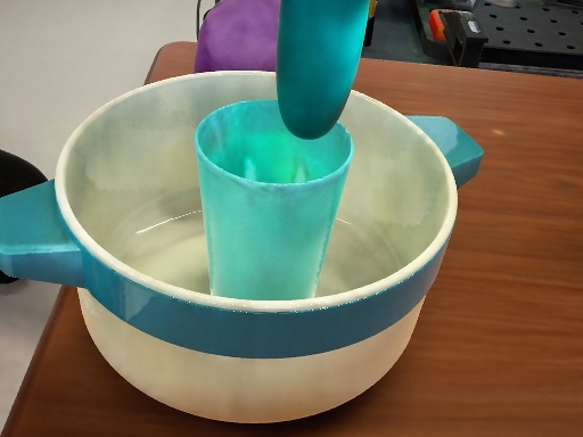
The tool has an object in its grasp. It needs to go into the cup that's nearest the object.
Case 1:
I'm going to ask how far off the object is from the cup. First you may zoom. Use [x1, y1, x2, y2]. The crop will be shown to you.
[150, 0, 480, 330]
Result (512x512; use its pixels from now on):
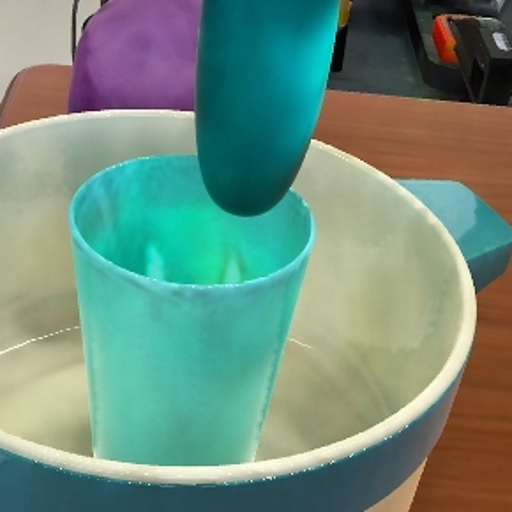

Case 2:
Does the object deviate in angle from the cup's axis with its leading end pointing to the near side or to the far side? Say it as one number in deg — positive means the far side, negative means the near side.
0

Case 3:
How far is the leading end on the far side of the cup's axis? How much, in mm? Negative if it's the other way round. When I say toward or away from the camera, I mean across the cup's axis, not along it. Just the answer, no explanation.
3

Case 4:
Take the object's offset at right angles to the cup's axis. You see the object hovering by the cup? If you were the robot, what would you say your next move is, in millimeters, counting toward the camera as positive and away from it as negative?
+3 mm

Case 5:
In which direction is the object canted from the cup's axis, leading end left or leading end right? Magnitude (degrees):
1° left

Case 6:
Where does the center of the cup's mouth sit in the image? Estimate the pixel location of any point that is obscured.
(193, 215)

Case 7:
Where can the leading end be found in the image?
(242, 208)

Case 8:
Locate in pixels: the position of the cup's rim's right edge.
(311, 227)

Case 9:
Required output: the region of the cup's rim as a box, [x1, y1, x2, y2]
[74, 156, 310, 284]

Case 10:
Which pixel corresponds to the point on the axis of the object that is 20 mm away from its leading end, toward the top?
(253, 117)

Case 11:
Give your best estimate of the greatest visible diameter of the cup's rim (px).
236

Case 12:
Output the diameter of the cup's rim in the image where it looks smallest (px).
127

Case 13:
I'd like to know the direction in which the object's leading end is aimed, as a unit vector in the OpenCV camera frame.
[-0.10, 0.77, 0.63]

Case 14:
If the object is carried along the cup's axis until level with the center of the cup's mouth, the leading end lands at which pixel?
(241, 213)

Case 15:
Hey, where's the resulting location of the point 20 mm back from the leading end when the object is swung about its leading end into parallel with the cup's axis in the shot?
(253, 117)
